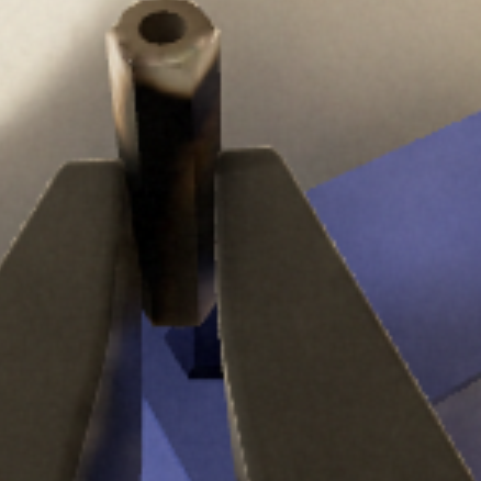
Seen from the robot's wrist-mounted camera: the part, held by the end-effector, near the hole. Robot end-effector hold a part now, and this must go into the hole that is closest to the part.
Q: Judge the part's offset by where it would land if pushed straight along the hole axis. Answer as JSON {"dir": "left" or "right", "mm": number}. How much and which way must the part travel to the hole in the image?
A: {"dir": "right", "mm": 2.9}

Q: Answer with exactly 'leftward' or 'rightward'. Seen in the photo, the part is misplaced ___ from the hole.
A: leftward

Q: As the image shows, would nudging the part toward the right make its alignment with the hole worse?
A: No

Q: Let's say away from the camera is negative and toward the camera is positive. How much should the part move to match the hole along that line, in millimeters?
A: -2.0 mm

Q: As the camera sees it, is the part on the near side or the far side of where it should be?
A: the near side
